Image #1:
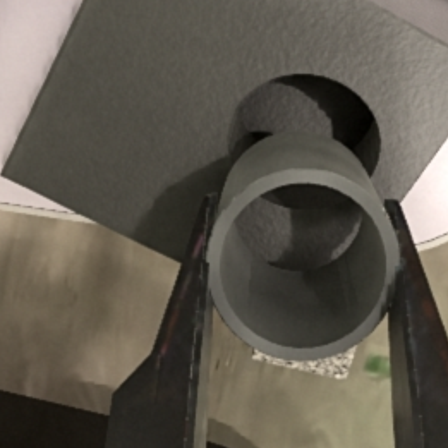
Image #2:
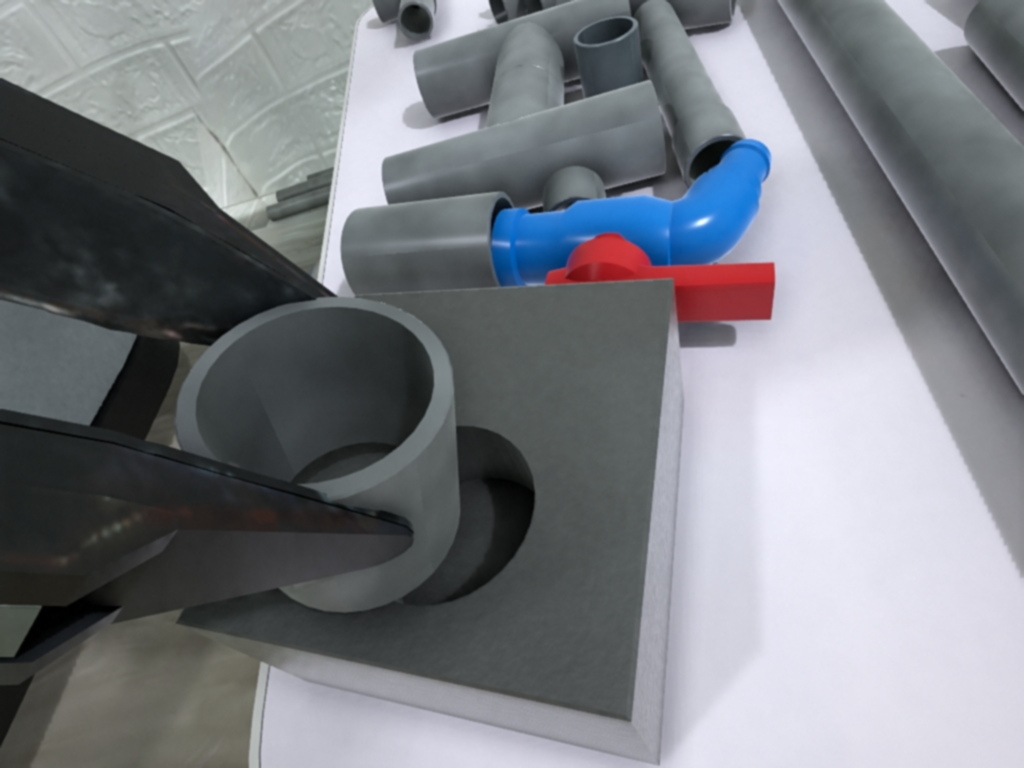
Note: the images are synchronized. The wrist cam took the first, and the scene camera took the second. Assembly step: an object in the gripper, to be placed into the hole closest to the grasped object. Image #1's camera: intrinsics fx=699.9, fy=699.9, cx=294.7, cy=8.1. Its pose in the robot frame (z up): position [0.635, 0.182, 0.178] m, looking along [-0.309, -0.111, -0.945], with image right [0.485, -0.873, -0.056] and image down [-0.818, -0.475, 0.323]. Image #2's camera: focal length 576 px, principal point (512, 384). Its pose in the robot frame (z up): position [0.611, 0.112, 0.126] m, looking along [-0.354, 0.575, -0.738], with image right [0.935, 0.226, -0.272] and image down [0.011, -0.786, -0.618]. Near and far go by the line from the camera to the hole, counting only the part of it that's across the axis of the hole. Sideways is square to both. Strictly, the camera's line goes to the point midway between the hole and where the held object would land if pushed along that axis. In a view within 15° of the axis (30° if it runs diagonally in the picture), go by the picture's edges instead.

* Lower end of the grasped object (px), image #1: (297, 206)
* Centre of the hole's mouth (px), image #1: (303, 144)
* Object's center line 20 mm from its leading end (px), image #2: (338, 444)
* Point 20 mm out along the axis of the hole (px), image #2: (390, 443)
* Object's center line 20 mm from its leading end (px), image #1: (300, 238)
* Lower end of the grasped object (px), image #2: (360, 512)
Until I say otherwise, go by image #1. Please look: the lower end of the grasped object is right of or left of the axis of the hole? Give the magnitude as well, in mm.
0.0 mm
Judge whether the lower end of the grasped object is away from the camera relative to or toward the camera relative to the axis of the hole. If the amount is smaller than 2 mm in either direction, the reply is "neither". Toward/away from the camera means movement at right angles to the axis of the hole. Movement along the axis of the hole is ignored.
Away
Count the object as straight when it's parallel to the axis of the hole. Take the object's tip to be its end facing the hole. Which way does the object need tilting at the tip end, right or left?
Right
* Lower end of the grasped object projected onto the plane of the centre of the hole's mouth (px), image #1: (299, 191)
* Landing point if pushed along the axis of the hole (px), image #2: (376, 527)
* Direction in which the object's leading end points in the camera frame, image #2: [-0.04, 0.65, 0.76]
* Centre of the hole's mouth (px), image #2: (440, 506)
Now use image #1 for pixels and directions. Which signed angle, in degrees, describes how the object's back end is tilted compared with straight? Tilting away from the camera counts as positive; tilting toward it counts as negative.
-18.0°
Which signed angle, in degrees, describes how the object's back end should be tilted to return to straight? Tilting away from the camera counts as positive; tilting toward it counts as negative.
+18.0°
